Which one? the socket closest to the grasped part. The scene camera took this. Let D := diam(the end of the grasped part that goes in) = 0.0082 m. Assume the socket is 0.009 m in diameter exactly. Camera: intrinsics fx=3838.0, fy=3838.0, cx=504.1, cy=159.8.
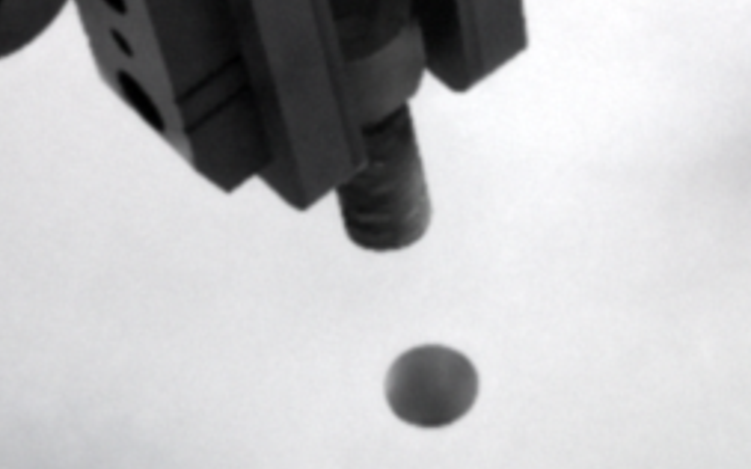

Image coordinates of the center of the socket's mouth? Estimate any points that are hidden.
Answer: [430, 385]

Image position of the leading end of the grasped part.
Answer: [389, 220]

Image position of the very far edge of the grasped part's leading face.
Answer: [387, 186]

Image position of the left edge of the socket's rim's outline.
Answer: [383, 389]

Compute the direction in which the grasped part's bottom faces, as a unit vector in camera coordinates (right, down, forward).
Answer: [0.13, 0.65, 0.75]

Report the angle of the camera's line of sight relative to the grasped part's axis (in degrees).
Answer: 41

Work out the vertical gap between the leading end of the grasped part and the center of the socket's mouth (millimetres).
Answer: 23

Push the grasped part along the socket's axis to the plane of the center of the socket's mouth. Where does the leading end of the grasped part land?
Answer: [401, 353]

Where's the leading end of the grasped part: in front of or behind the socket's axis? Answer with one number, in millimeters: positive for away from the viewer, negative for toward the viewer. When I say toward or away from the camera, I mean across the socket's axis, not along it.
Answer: 4

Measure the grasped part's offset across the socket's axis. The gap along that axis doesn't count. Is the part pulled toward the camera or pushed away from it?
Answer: pushed

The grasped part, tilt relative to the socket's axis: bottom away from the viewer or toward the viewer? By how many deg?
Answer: 8 degrees toward

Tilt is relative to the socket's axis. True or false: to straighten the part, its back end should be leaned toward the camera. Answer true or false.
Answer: true
